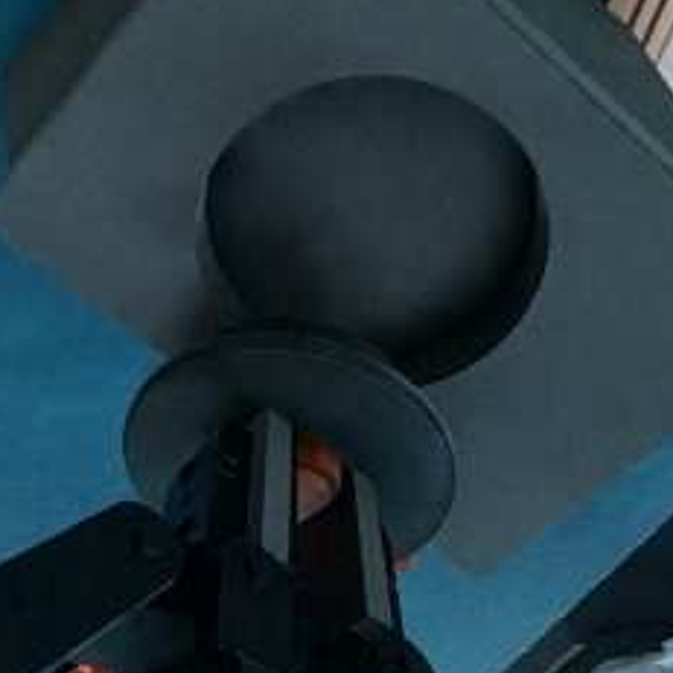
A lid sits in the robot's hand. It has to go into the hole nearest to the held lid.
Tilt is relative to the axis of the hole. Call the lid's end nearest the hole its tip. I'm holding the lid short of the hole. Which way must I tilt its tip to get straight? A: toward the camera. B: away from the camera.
B
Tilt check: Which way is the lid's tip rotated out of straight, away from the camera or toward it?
The tip is rotated 8° toward the camera.
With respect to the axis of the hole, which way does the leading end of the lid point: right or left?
right
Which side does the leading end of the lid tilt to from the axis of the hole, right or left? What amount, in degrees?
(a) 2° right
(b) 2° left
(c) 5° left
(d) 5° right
d
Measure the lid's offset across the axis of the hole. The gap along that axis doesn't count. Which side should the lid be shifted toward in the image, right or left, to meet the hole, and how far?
Right, 12.7 mm
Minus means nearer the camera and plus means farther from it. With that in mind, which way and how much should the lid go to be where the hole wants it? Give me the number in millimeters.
-32.7 mm
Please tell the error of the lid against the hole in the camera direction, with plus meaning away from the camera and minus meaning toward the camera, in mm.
+32.7 mm
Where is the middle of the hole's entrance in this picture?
[369, 247]
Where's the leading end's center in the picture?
[296, 416]
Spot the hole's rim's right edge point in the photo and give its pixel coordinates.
[548, 254]
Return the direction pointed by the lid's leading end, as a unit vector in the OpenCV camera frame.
[0.17, -0.59, 0.79]
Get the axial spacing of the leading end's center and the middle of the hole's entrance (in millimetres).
9.5
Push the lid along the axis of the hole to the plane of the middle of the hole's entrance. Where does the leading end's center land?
[299, 389]
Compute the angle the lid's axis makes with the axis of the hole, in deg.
9
